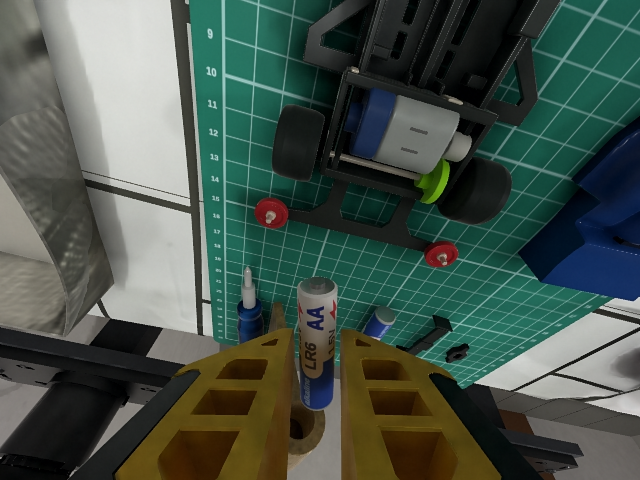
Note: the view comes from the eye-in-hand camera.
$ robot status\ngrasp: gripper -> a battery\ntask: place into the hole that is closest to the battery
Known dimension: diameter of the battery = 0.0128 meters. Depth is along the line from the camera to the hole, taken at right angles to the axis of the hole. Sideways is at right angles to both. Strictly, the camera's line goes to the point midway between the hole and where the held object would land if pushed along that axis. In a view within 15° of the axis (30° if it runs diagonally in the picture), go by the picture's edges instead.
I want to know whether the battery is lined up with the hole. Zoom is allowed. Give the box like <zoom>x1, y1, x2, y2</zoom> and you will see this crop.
<zoom>220, 270, 410, 460</zoom>
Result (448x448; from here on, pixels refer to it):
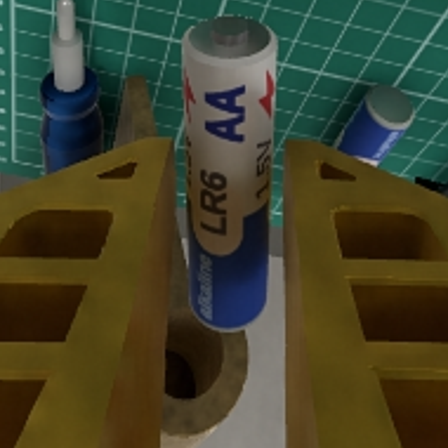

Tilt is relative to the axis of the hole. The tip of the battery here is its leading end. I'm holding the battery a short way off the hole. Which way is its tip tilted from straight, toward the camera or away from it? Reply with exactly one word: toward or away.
toward

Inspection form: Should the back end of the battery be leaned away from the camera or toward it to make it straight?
The back end should be leaned 11° toward the camera.

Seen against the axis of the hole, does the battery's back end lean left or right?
left

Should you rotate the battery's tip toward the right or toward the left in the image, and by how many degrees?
Toward the left, 21°

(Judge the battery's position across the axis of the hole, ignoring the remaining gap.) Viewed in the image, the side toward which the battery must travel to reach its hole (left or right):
Left

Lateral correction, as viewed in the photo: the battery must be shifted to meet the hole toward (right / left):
Left

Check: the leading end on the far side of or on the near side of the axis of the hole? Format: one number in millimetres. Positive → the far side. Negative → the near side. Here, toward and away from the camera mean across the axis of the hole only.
+1.0
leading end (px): [228, 297]
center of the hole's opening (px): [185, 351]
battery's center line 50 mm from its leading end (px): [229, 30]
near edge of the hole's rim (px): [161, 390]
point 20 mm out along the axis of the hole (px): [205, 318]
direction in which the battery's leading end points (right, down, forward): [-0.01, 0.93, 0.36]
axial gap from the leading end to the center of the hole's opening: 30.6 mm
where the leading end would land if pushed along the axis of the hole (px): [194, 351]
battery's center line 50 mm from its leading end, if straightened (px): [326, 142]
